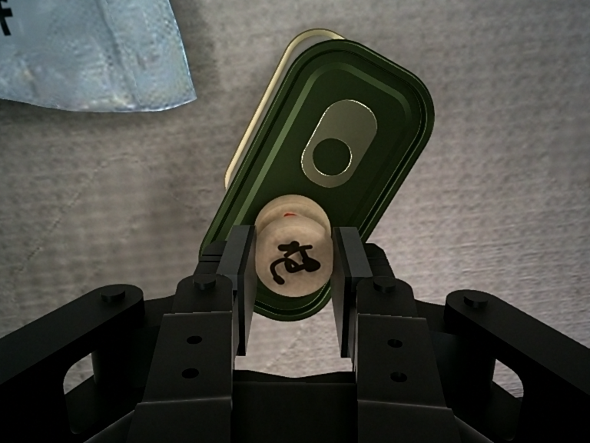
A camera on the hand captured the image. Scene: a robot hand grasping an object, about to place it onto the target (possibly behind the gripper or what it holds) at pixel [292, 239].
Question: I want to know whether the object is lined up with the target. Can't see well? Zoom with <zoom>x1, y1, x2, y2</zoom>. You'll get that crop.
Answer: <zoom>240, 160, 370, 290</zoom>
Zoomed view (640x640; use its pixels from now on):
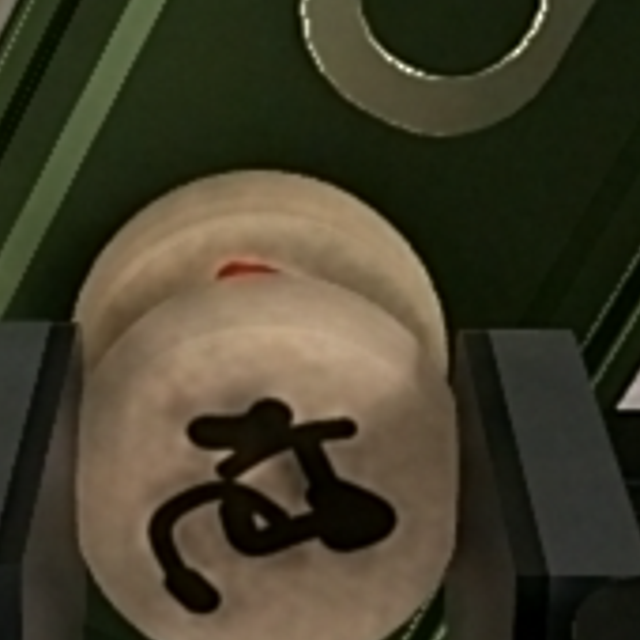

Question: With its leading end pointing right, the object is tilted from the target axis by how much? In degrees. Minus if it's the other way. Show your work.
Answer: Leading end at (267, 438)
10 mm back along its center line: (267, 511)
If it were straight, that would be at (271, 508)
The difference has a component of 4.1 px left
At about 16.69 px/mm, that's 4.1 / 16.69 = 0.2 mm
Its back end leans asin(0.2 / 10) = 1° that way, so its leading end points right
So: +1

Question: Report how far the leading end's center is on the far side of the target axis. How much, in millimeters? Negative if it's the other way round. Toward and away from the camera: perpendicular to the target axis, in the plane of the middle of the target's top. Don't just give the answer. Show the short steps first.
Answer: Leading end at (267, 438), target at (259, 390)
Gap along the axis ≈ 2.7 mm
Pushed straight on, it lands at (266, 420)
Its miss has a component of 30.4 px away from the camera
Scale that way ≈ 14.3 px/mm
Offset = 30.4 / 14.3 = 2.1 mm
So: +2.1
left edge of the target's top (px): (76, 400)
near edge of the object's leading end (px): (258, 264)
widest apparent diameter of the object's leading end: 372 px
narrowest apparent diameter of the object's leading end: 336 px
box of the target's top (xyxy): [78, 217, 441, 552]
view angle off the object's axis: 26°
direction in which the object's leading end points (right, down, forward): [0.00, -0.39, 0.92]
